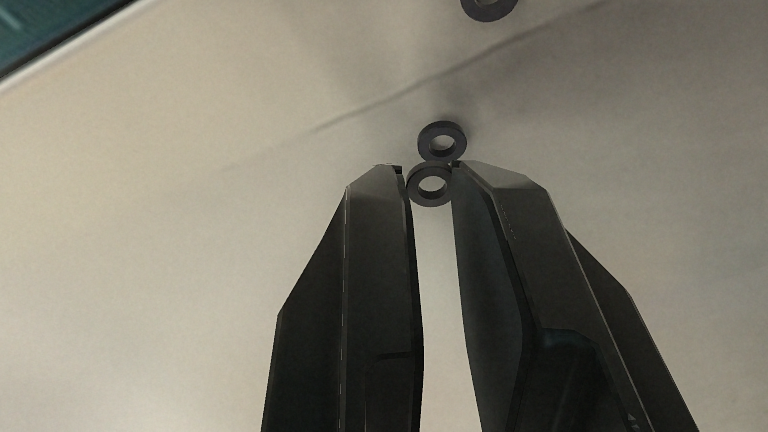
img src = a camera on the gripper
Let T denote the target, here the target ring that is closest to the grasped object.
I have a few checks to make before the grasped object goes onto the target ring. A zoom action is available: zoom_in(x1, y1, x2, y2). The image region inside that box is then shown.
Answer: zoom_in(330, 80, 490, 240)
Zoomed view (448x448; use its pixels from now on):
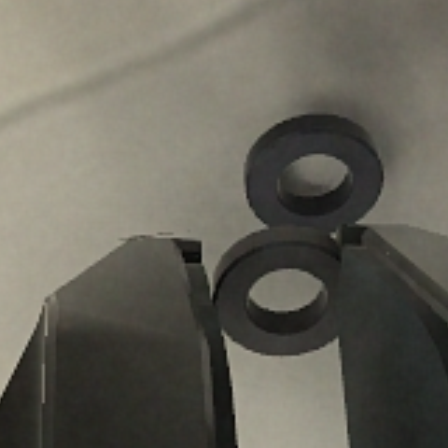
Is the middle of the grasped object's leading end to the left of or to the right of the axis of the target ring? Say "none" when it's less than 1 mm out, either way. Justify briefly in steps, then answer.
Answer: Leading end at (284, 281), target ring at (314, 186)
Gap along the axis ≈ 9.0 mm
Pushed straight on, it lands at (271, 194)
Its miss has a component of 44.0 px left
Scale that way ≈ 14.72 px/mm
Offset = 44.0 / 14.72 = 3.0 mm
=> left
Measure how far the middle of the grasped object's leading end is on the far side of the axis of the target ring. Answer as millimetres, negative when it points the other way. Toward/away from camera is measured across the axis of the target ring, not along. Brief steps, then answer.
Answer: Leading end at (284, 281), target ring at (314, 186)
Gap along the axis ≈ 9.0 mm
Pushed straight on, it lands at (271, 194)
Its miss has a component of 0.9 px to the far side
Scale that way ≈ 11.43 px/mm
Offset = 0.9 / 11.43 = 0.1 mm
=> 0.1
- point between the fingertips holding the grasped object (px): (283, 263)
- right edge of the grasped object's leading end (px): (357, 270)
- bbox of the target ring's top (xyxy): [245, 129, 384, 239]
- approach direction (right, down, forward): [-0.04, -0.70, 0.71]
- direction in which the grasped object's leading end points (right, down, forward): [-0.02, -0.66, 0.75]
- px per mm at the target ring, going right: 14.8
